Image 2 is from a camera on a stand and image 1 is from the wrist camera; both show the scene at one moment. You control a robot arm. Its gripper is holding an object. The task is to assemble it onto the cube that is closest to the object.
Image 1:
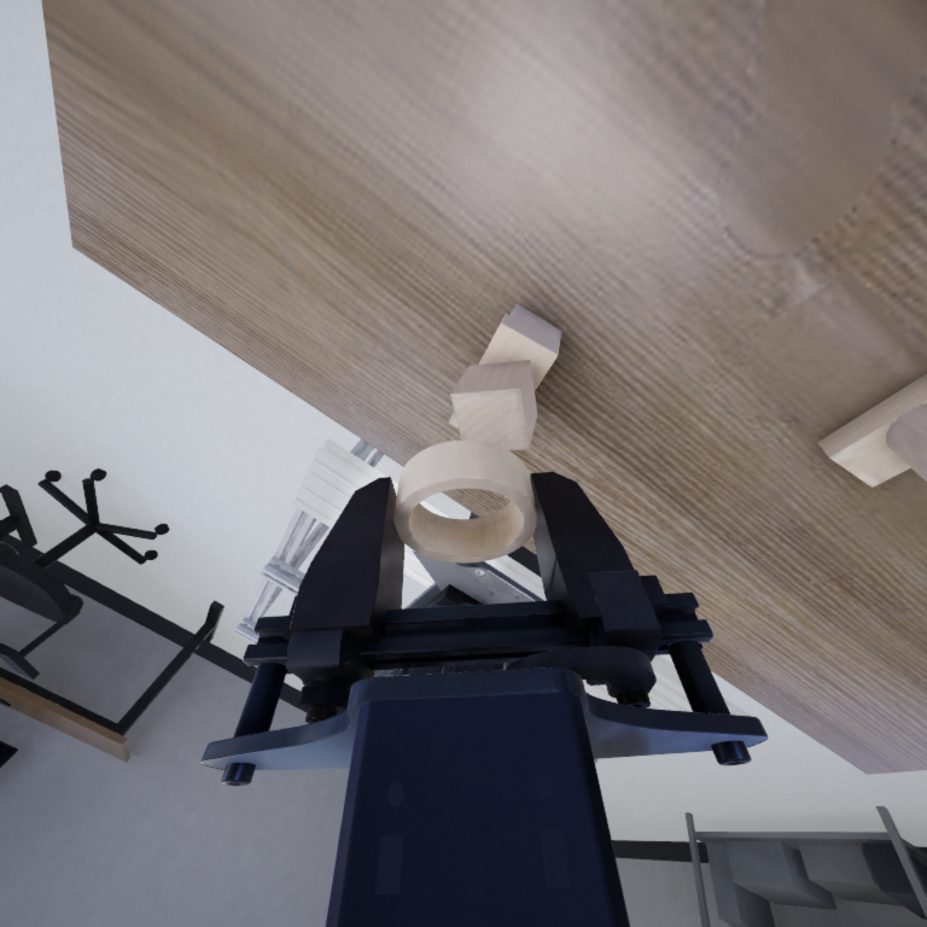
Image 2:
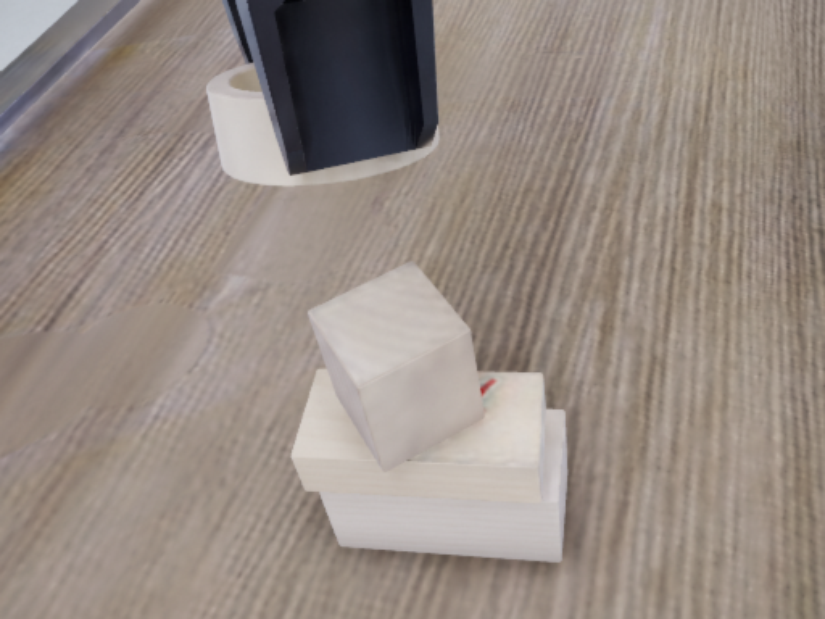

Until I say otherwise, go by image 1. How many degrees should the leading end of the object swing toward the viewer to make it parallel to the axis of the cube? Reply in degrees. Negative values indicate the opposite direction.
-3

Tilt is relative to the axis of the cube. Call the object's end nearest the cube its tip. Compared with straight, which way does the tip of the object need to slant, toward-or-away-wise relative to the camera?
Away from the camera

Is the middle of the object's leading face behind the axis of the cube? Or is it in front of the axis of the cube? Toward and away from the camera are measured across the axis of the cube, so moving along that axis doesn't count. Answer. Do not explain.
In front

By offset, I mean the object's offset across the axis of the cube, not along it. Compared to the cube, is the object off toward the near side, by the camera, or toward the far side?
Toward the near side, 2.4 mm.

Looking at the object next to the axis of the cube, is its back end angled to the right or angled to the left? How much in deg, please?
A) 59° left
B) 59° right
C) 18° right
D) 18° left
C

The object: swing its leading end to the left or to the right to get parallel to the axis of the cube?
Right
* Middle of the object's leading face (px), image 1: x=464, y=487
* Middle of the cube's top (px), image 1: x=490, y=422
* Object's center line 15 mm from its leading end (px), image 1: x=466, y=526
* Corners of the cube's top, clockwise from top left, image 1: x=449, y=393, x=521, y=388, x=529, y=450, x=462, y=452
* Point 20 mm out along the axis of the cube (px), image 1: x=479, y=449
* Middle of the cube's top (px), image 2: x=386, y=319
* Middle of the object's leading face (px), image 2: x=331, y=150
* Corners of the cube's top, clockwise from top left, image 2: x=304, y=308, x=412, y=257, x=475, y=330, x=356, y=389
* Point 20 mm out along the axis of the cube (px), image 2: x=369, y=252
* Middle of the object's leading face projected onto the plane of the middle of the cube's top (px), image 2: x=376, y=318
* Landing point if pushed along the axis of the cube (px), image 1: x=493, y=418
